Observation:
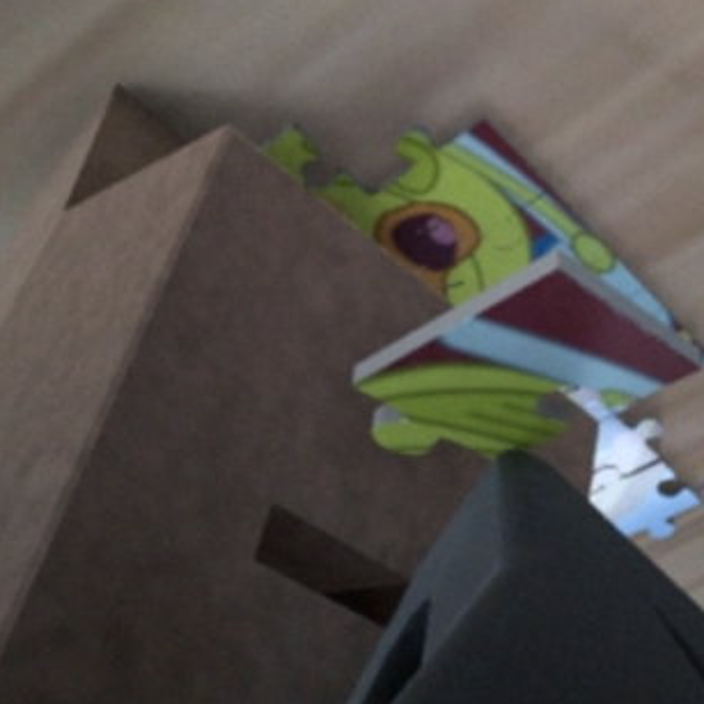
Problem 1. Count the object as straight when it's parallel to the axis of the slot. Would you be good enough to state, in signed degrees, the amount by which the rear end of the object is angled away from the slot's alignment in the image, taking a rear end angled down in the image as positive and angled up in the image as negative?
-10.3°
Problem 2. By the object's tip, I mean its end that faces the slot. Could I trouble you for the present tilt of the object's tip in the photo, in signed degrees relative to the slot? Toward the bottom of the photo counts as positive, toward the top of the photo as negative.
+10.3°
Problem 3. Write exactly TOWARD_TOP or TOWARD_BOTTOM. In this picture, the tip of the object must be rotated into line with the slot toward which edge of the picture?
TOWARD_TOP
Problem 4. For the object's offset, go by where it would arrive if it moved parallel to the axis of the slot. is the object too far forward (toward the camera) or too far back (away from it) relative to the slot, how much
too far forward, 6.3 mm
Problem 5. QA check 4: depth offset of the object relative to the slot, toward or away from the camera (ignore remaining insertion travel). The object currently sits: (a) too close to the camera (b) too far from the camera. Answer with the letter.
a
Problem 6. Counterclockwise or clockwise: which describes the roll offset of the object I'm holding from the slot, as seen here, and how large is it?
Counterclockwise, 2.7°.
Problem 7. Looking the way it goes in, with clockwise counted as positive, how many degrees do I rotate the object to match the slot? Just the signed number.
+2.7
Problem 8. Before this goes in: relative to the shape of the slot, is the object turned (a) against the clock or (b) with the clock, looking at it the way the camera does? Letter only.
a
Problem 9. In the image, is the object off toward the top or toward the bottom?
Top
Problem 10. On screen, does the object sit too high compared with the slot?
Yes
